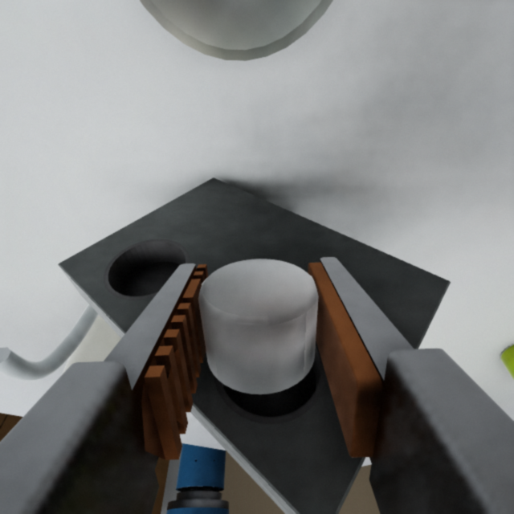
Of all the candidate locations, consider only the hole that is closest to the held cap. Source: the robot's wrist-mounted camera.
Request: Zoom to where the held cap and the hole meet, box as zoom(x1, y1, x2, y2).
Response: zoom(150, 260, 390, 500)
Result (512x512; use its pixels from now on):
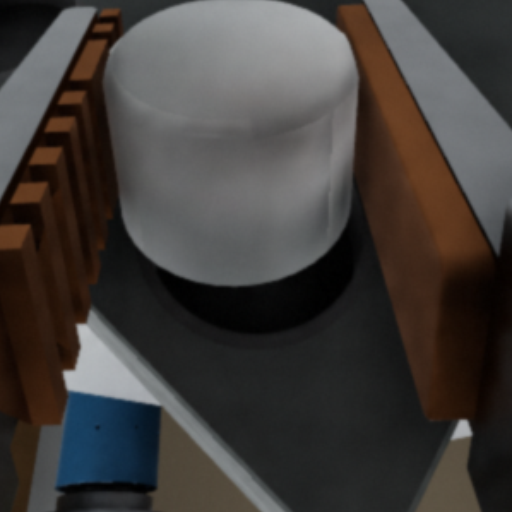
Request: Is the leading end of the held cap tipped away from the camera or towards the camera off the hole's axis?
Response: towards
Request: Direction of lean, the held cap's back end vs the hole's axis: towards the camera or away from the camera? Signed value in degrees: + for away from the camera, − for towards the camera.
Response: 19
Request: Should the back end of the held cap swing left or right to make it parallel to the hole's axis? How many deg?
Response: 0°
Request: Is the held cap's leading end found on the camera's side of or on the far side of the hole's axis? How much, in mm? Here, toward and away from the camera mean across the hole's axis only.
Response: camera's side, 0.6 mm
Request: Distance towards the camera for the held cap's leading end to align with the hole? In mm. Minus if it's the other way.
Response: -0.6
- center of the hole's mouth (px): [254, 215]
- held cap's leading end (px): [235, 188]
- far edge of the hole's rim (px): [250, 122]
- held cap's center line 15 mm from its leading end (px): [231, 78]
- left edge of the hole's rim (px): [146, 217]
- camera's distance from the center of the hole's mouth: 8.1 cm
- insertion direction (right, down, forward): [0.03, 0.71, 0.70]
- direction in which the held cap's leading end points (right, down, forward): [0.04, 0.90, 0.43]
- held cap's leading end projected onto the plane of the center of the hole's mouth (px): [237, 220]
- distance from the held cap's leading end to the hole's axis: 2.2 mm
